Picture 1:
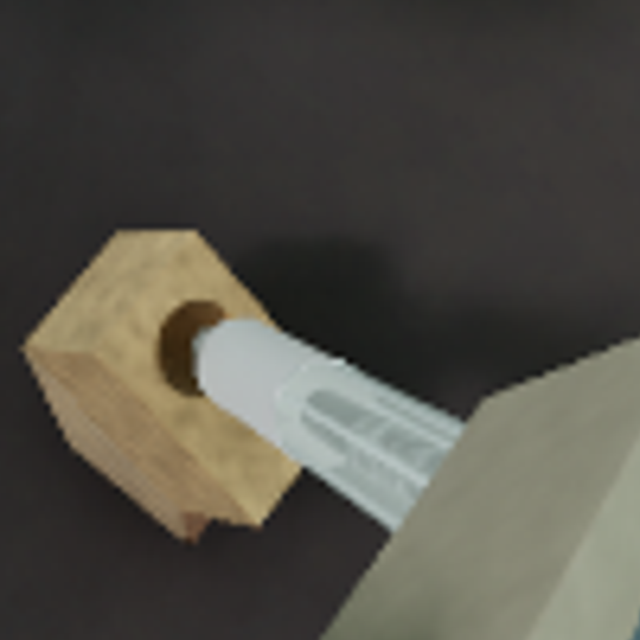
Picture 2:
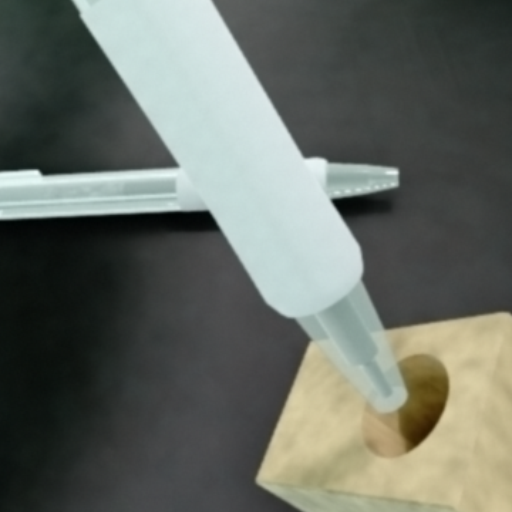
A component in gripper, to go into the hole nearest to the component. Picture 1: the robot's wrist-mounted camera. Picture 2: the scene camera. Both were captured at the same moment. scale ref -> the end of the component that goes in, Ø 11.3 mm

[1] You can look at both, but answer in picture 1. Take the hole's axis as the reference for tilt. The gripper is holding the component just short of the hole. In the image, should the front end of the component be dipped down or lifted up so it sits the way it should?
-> down
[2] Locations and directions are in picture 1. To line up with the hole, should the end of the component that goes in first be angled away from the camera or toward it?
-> toward
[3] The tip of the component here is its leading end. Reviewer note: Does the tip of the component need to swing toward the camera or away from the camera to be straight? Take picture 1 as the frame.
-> The tip needs to swing 19° toward the camera.
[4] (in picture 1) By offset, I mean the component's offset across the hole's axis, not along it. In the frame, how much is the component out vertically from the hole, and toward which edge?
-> 0.8 mm, toward the top edge
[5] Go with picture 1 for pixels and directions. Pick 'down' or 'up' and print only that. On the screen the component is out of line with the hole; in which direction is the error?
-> up
